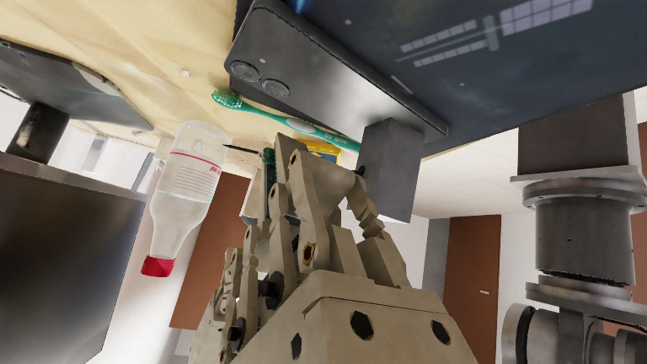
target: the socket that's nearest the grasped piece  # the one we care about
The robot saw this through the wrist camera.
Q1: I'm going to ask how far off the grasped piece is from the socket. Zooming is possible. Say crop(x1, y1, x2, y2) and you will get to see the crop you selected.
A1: crop(320, 120, 420, 220)
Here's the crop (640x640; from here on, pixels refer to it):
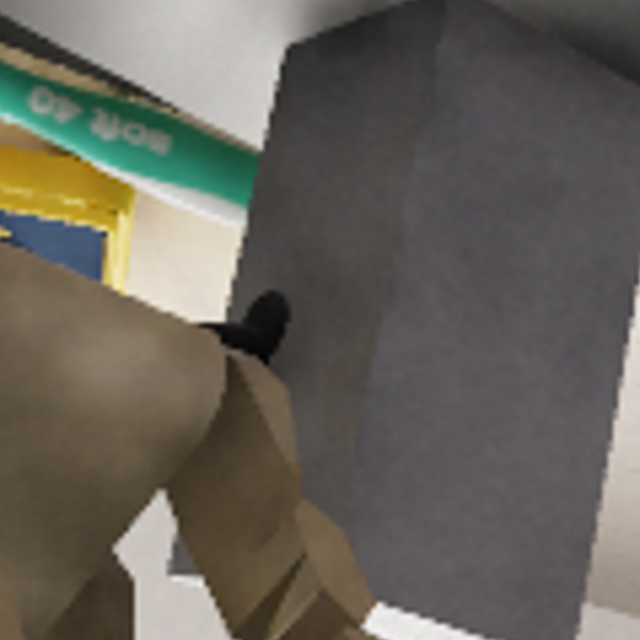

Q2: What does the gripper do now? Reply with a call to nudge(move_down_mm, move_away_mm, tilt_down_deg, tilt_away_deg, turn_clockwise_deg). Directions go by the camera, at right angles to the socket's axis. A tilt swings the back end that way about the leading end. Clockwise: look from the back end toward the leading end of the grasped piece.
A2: nudge(-5.0, 3.1, -6, 13, 0)

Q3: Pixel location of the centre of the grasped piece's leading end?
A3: (246,362)

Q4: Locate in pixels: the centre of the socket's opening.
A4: (262,327)

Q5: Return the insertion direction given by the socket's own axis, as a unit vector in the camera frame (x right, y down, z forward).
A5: [0.84, 0.30, 0.45]

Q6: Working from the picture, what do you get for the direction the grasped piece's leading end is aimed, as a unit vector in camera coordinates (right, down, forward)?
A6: [0.76, 0.14, 0.63]

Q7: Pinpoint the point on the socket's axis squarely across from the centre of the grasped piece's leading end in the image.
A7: (248,321)

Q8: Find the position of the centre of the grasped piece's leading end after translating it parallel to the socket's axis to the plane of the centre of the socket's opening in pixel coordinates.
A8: (260,368)
